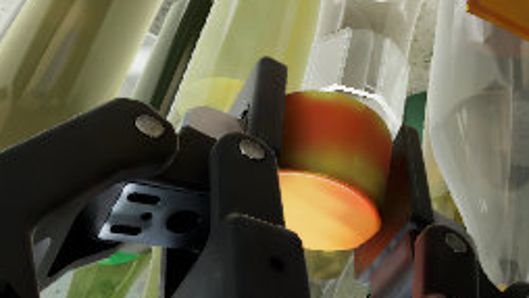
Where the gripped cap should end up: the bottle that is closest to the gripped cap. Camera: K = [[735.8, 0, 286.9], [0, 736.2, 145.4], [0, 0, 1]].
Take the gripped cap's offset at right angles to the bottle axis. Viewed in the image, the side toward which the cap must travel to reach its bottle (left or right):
Right

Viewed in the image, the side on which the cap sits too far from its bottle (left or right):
Left

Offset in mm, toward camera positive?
-1.6 mm

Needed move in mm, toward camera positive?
1.6 mm

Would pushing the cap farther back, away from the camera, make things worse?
Yes

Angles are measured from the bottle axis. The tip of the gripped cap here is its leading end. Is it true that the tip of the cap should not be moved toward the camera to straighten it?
Yes
